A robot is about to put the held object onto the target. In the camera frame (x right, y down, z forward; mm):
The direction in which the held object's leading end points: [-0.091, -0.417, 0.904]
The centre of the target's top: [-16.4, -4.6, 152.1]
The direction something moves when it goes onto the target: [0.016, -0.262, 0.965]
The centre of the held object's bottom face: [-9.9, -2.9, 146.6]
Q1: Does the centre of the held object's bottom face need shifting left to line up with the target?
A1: Yes

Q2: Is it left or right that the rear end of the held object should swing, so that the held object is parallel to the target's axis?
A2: Left

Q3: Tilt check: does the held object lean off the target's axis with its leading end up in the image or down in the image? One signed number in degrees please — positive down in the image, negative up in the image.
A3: -10

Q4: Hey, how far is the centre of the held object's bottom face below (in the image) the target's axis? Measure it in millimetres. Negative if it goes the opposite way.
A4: 0.2
